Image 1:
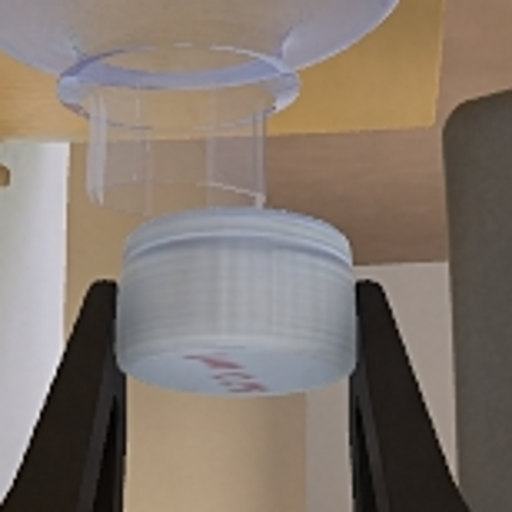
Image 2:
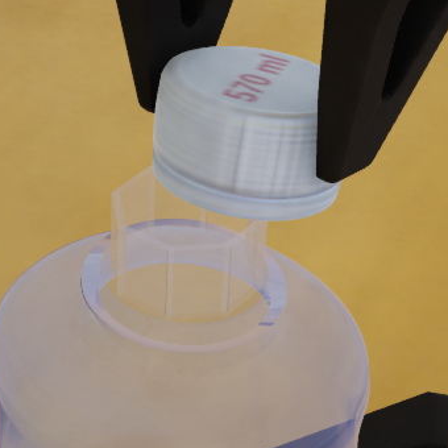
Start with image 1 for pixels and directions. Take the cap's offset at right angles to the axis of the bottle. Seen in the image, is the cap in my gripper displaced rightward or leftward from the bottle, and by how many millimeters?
Rightward, 8.9 mm
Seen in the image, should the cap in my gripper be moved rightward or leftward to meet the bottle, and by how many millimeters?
Leftward, 8.9 mm
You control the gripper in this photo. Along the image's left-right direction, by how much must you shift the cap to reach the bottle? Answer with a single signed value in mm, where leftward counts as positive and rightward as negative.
+8.9 mm
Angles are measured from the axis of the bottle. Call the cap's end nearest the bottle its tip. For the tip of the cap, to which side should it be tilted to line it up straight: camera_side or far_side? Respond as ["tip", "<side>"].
["tip", "camera_side"]
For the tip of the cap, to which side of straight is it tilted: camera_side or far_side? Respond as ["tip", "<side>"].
["tip", "far_side"]
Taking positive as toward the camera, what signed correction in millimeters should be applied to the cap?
-3.6 mm
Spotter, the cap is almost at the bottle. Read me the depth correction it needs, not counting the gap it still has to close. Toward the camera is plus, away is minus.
-3.6 mm
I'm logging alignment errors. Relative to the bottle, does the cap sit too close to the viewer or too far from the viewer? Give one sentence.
It sits too close to the viewer.
